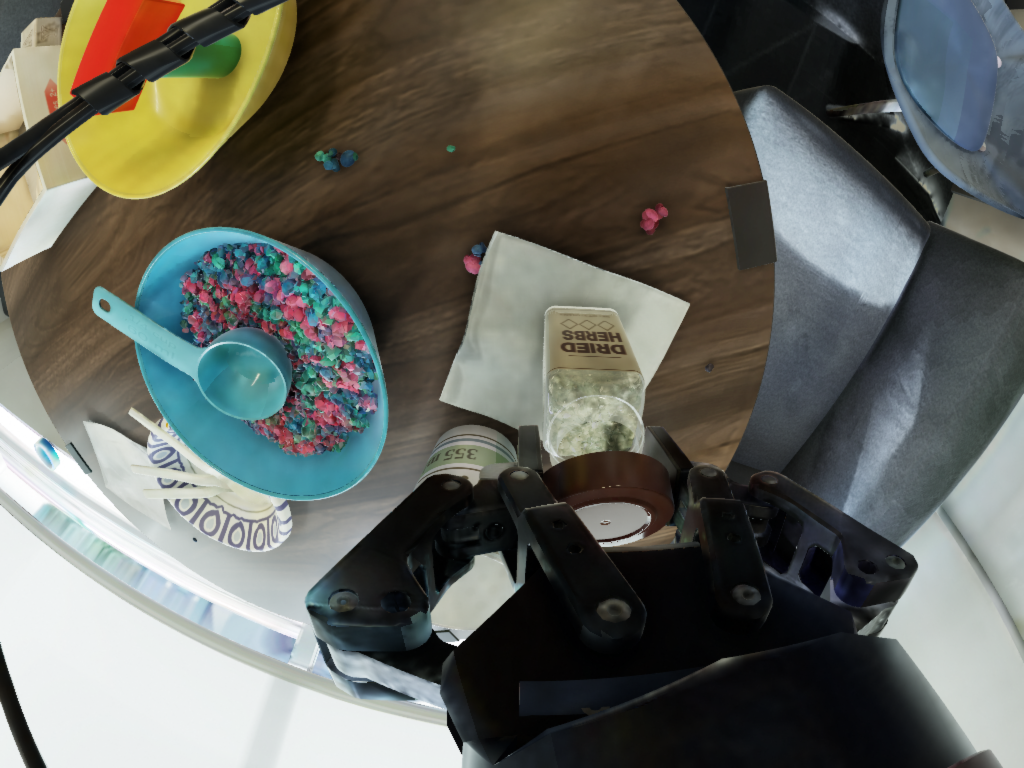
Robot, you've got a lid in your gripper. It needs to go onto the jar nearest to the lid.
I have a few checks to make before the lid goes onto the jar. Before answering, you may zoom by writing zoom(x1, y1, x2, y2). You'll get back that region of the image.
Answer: zoom(500, 330, 740, 570)
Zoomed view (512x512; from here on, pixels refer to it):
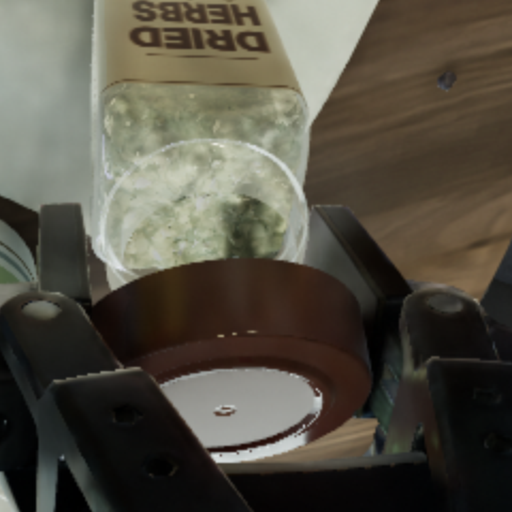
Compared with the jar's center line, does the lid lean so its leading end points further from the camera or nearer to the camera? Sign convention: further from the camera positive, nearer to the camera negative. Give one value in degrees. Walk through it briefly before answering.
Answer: If it were straight, the lid would be seen about 45° from end-on
It's seen about 60° from end-on
Its back end leans 60 - 45 = 15° further from the camera, so its leading end points nearer to the camera
So: -15
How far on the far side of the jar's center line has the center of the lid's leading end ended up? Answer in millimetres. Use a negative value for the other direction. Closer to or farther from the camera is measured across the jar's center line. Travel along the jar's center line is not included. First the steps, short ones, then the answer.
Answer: Leading end at (218, 338), jar at (210, 263)
Gap along the axis ≈ 26.4 mm
Pushed straight on, it lands at (203, 233)
Its miss has a component of 29.8 px nearer to the camera
Scale that way ≈ 4.3 px/mm
Offset = 29.8 / 4.3 = 6.9 mm
So: -6.9
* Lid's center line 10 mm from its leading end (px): (224, 396)
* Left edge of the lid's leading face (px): (75, 355)
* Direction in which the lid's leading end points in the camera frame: [0.02, -0.72, 0.69]
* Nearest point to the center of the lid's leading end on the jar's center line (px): (225, 368)
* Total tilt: 15°
